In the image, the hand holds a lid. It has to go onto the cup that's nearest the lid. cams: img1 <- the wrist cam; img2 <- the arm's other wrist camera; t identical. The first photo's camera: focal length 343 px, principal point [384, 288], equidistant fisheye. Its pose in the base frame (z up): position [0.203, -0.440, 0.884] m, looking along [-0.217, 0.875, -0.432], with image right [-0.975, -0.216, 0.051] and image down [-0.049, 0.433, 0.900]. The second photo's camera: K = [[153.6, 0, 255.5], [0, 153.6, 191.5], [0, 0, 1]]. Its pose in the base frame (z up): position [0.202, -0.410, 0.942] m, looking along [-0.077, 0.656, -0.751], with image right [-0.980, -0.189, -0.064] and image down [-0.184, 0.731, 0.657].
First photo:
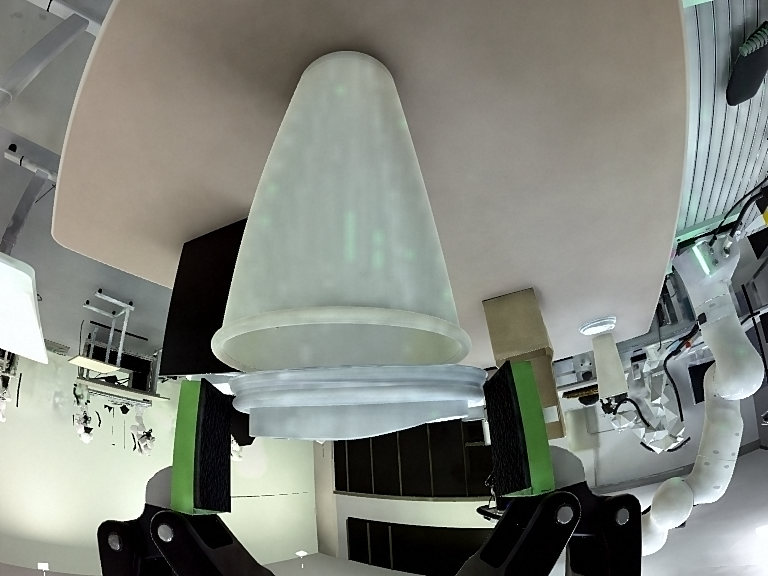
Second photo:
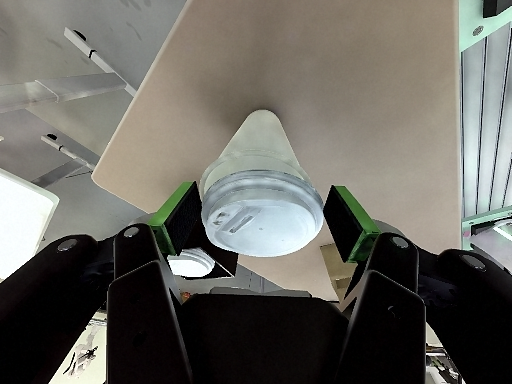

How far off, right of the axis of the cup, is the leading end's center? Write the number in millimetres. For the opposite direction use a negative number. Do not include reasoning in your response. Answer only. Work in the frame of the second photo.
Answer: +5.3
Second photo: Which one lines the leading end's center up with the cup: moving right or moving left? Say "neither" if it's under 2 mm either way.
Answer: Left
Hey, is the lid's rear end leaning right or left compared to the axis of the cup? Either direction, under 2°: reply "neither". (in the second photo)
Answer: neither
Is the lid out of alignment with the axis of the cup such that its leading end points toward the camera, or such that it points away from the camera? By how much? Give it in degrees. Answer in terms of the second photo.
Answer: Toward, 1°
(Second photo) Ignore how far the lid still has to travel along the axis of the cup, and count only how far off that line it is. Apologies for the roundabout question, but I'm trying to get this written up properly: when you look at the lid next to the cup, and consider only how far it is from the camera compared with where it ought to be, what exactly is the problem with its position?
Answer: It's too far from the camera
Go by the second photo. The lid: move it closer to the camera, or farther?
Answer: Closer
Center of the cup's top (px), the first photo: [342, 364]
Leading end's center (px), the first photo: [358, 389]
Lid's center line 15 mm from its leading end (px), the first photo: [360, 429]
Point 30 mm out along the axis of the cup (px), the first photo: [344, 451]
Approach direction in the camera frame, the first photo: [-0.05, -0.90, 0.43]
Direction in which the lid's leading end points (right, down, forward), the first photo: [-0.06, -0.91, 0.41]
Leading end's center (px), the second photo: [261, 218]
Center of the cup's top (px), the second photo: [255, 203]
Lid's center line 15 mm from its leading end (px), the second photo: [260, 234]
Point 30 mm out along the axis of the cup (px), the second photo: [252, 237]
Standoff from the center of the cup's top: 7.6 mm
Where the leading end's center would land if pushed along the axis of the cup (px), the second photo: [261, 210]
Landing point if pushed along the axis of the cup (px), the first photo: [357, 368]
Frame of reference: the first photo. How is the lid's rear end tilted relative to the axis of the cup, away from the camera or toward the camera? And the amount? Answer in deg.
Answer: Away, 1°
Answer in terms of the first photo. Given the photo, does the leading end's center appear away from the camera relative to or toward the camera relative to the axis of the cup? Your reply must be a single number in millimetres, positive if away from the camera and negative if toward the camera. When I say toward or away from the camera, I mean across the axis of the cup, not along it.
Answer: +7.6
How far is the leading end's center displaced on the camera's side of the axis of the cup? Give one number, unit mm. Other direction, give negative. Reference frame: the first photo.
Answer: -7.6
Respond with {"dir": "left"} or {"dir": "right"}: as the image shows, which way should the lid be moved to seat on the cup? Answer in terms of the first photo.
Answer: {"dir": "left"}
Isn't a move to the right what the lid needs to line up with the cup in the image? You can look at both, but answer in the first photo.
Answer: No
